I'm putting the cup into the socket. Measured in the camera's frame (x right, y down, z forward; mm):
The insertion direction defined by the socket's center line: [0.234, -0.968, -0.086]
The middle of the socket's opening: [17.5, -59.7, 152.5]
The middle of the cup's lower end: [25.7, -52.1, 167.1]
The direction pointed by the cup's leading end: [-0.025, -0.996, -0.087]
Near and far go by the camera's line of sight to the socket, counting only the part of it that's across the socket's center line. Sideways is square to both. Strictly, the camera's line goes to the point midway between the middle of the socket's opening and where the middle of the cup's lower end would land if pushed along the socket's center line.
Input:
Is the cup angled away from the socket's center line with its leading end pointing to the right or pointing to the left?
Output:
left

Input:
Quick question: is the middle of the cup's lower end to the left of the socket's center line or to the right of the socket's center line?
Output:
right

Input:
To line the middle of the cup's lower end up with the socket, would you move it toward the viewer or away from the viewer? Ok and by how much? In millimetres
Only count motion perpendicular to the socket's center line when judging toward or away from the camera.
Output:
toward, 14.5 mm
